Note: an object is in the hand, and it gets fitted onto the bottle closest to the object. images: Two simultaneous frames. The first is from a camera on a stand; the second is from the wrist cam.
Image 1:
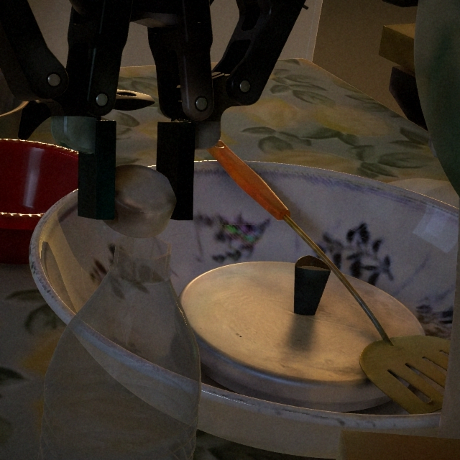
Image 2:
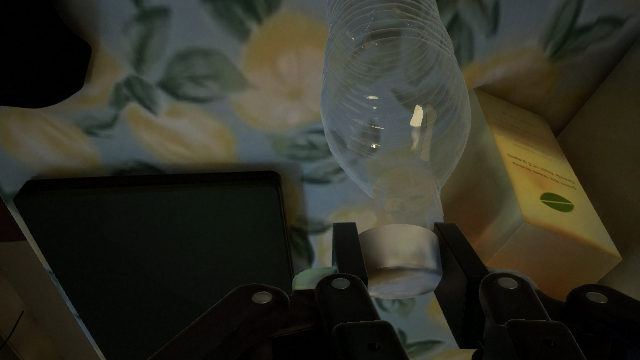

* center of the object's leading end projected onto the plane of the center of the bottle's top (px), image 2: (391, 213)
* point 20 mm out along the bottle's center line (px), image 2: (415, 259)
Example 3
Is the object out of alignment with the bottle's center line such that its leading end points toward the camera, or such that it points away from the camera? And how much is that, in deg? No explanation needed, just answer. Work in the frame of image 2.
toward, 19°
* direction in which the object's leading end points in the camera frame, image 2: [-0.01, -0.85, 0.53]
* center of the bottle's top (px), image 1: (143, 246)
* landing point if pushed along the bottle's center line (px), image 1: (128, 246)
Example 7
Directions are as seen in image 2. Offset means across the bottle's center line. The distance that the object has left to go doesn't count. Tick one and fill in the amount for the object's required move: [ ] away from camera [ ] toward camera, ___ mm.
Away from camera, 1.6 mm
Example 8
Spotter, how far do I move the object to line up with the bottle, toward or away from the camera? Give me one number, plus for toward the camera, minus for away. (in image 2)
-1.6 mm
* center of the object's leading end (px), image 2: (394, 242)
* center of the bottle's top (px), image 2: (409, 214)
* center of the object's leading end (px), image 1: (131, 214)
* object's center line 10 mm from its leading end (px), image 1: (138, 194)
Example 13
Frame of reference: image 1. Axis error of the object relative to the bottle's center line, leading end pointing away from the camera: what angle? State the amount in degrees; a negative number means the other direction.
16
